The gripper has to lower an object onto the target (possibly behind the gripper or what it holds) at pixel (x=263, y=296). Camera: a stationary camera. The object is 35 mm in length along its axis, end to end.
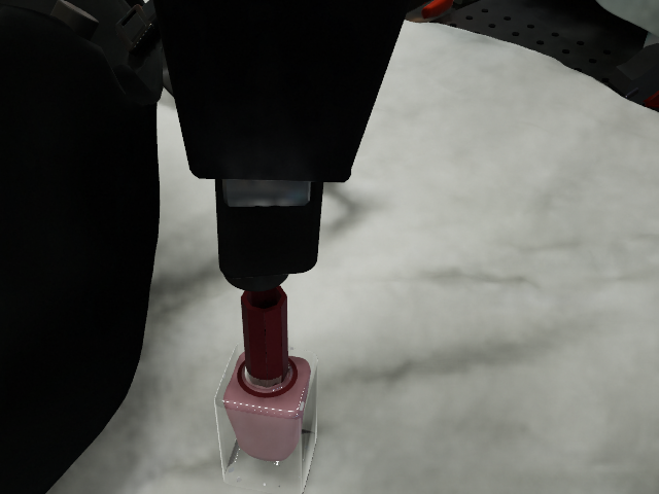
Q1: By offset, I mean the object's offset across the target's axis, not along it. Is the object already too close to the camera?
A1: Yes
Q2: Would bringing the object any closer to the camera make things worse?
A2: Yes
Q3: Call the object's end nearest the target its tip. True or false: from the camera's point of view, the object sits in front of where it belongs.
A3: True
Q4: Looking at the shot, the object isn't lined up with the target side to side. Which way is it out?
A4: Left
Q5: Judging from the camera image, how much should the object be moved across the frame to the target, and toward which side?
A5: 1.6 mm toward the right
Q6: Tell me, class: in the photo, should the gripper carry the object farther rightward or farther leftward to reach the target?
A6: It should carry it farther rightward.
